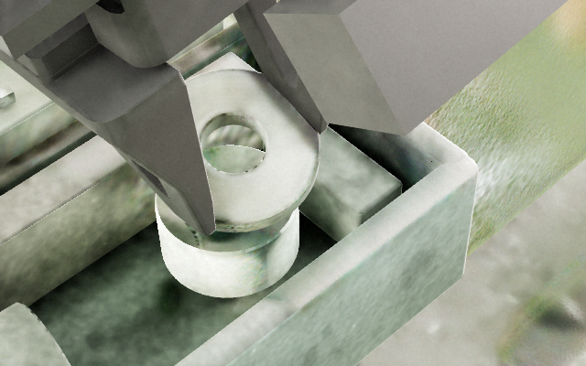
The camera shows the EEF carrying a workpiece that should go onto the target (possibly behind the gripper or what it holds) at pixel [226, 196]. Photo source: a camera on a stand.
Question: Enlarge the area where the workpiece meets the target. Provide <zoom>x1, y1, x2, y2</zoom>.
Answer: <zoom>120, 50, 380, 310</zoom>
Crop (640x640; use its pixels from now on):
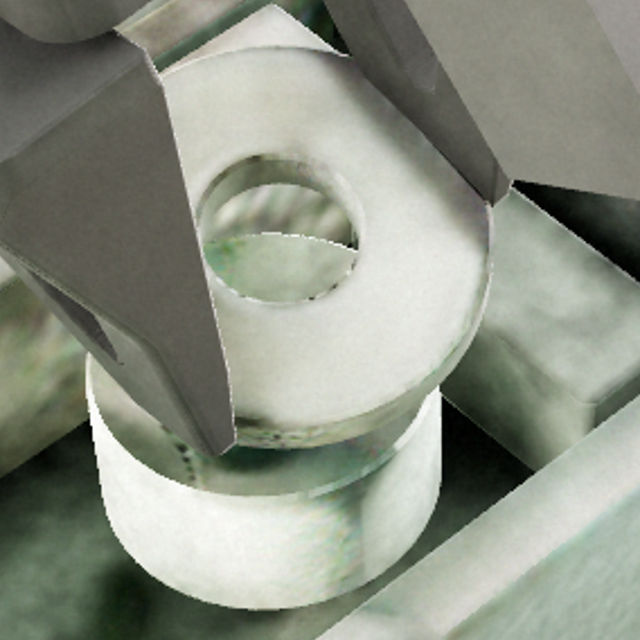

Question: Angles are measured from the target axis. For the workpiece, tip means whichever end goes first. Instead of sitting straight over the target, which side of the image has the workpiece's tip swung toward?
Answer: Left

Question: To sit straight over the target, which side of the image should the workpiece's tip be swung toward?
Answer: Right

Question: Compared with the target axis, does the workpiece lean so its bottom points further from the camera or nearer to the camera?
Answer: further

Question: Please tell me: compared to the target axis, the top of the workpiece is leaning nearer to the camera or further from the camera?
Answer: nearer

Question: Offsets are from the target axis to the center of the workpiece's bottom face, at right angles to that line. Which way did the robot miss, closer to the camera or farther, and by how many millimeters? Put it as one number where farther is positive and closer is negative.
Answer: +0.6 mm

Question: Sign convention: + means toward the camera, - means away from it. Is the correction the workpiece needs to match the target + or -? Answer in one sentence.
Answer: The correction is +.
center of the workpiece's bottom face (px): (280, 256)
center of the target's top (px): (261, 360)
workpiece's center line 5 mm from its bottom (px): (281, 235)
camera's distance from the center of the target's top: 34.4 cm
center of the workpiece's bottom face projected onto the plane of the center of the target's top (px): (288, 354)
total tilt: 16.4 degrees
